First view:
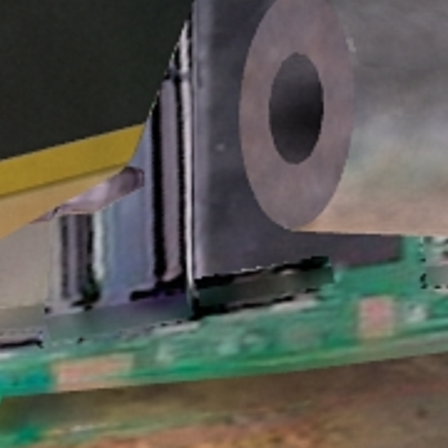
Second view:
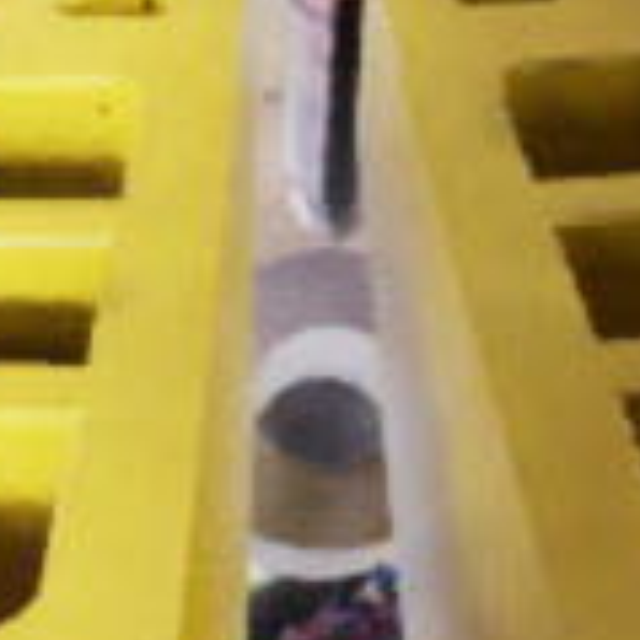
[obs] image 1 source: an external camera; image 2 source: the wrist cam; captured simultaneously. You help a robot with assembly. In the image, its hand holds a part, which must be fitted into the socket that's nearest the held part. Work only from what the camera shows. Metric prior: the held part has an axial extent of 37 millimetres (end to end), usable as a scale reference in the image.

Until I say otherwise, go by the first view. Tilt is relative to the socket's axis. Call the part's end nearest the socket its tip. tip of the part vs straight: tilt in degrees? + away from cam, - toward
-5°

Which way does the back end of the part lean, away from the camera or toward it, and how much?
Away from the camera, 5 degrees.

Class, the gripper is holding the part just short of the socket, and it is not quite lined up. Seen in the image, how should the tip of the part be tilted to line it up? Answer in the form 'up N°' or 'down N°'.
down 9°

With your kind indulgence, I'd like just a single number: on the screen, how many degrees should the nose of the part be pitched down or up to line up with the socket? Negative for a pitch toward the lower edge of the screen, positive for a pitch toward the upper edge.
-9°

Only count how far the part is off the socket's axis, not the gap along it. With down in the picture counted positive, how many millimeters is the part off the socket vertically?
7.9 mm

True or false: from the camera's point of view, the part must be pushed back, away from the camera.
False
